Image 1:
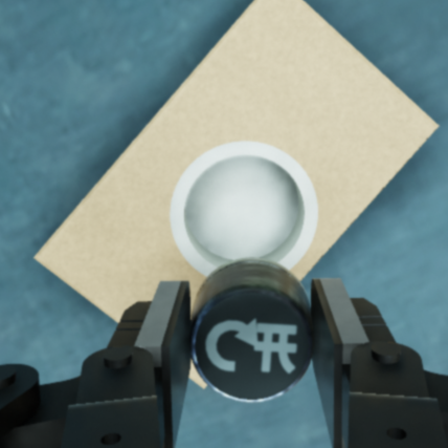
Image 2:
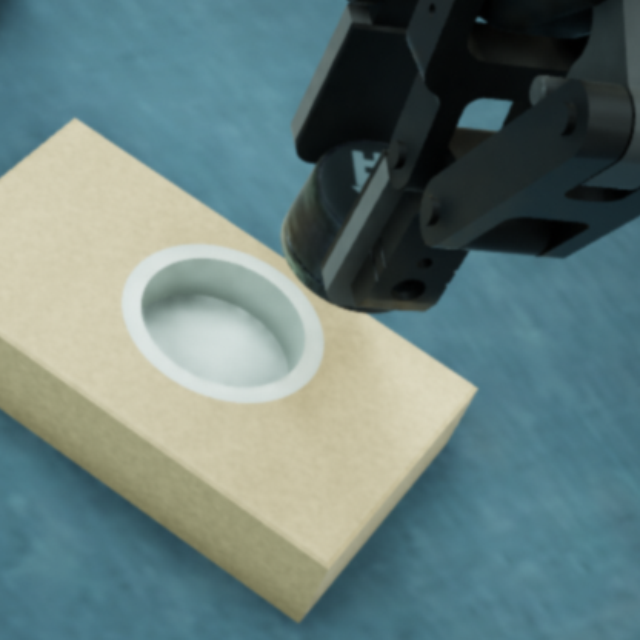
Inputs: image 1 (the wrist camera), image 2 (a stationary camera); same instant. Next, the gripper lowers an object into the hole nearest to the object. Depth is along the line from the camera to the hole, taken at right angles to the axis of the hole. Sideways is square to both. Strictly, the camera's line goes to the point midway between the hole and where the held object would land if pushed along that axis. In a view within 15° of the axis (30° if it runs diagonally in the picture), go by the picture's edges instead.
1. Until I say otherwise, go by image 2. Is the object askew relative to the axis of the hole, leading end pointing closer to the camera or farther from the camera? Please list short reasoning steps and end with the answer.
Leading end at [352, 253]
10 mm back along its center line: [369, 222]
If it were straight, that would be at [369, 219]
The difference has a component of 2.4 px closer to the camera
At about 3.31 px/mm, that's 2.4 / 3.31 = 0.7 mm
Its tail end leans asin(0.7 / 10) = 4° that way, so its leading end points farther from the camera
Answer: farther

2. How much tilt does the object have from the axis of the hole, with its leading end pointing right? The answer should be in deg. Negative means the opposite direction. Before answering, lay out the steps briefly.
Leading end at [352, 253]
10 mm back along its center line: [369, 222]
If it were straight, that would be at [369, 219]
The difference has a component of 1.8 px right
At about 5.09 px/mm, that's 1.8 / 5.09 = 0.4 mm
Its tail end leans asin(0.4 / 10) = 2° that way, so its leading end points left
Answer: -2

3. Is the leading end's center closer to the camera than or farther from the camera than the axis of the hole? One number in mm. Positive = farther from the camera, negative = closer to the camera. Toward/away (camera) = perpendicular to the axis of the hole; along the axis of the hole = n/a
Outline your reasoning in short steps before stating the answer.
Image 2: leading end at [352, 253], hole at [223, 321]
Image 1: leading end at [251, 313], hole at [244, 214]
Let g be the gap along the axis, d the offset away from image 2's camera, and s the offset to the right in image 2
s ≈ 18.1 mm
In image 2 it looks 22.7 mm out along the axis: 0.71 g + 0.7 d - 0.02 s = 22.7
In image 1 it looks -4.7 mm across the axis (right is positive): 0.75 d - 0.66 s = -4.7
Solving: g = 23.0 mm, d = 9.7 mm
Answer: 9.7
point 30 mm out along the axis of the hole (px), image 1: [252, 245]
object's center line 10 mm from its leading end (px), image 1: [251, 330]
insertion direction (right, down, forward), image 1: [-0.08, -0.15, 0.99]
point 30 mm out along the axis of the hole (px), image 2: [267, 220]
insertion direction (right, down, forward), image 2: [-0.24, 0.66, 0.71]
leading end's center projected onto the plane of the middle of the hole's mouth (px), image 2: [316, 328]
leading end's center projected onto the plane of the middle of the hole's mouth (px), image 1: [245, 282]

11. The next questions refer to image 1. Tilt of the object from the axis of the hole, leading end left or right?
right

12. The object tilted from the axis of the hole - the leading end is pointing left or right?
right
